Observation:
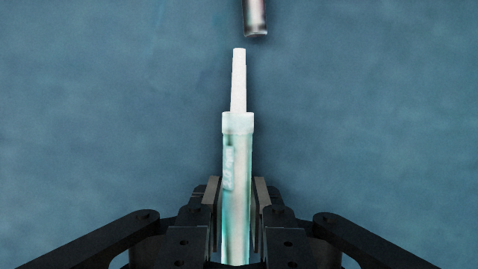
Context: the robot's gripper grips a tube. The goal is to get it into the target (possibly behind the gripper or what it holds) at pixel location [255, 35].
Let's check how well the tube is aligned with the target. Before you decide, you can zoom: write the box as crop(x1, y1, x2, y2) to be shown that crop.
crop(200, 20, 300, 120)
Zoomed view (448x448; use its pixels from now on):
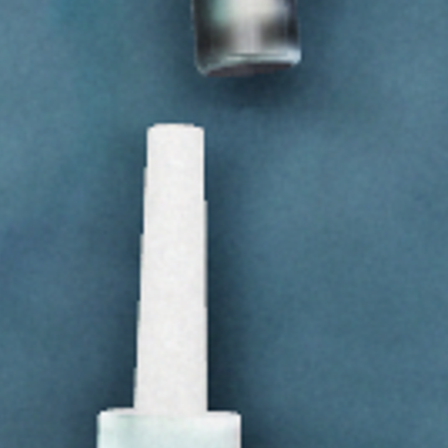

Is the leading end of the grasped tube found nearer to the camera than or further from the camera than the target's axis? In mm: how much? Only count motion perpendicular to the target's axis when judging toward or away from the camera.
Can't tell exactly from this view: somewhere between 1 mm nearer and 11 mm further. A closer look or another angle would help.

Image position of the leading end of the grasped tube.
[176, 129]

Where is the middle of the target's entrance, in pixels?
[249, 69]

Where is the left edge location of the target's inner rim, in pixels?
[205, 73]

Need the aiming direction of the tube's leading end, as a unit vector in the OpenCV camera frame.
[0.02, -0.99, -0.14]

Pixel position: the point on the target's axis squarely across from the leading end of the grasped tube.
[252, 120]

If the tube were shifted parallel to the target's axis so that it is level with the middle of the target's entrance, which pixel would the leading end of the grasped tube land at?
[171, 79]
